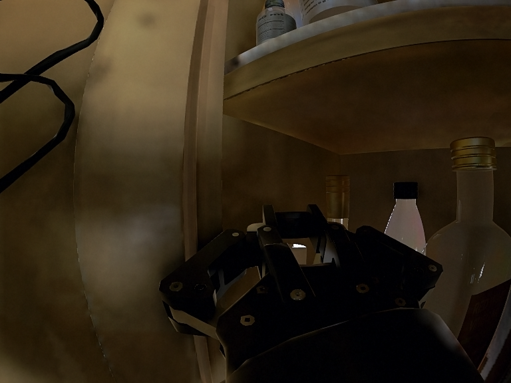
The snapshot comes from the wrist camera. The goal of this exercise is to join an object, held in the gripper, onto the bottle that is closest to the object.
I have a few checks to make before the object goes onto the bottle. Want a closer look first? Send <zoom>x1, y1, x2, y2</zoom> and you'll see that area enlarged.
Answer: <zoom>250, 190, 350, 290</zoom>
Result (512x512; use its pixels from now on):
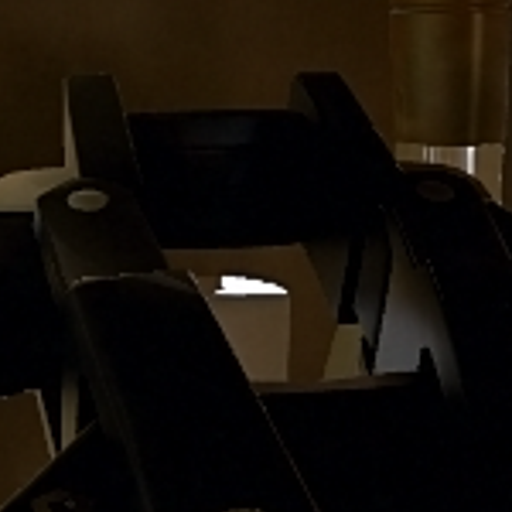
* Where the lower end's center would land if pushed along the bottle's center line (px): [208, 296]

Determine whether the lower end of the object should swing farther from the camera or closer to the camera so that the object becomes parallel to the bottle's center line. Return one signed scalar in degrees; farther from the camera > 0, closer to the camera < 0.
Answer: 7.9

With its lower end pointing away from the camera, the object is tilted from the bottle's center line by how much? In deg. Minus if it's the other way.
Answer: -7.9
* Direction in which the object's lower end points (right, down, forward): [0.00, 0.99, -0.14]
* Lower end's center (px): [209, 242]
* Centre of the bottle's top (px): [205, 296]

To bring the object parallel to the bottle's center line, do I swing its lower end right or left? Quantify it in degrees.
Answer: Left, 1.1°
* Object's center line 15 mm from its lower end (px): [208, 141]

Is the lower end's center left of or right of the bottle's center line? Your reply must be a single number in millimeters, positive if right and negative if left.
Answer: 0
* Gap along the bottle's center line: 8 mm
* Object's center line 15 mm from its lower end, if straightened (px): [210, 141]
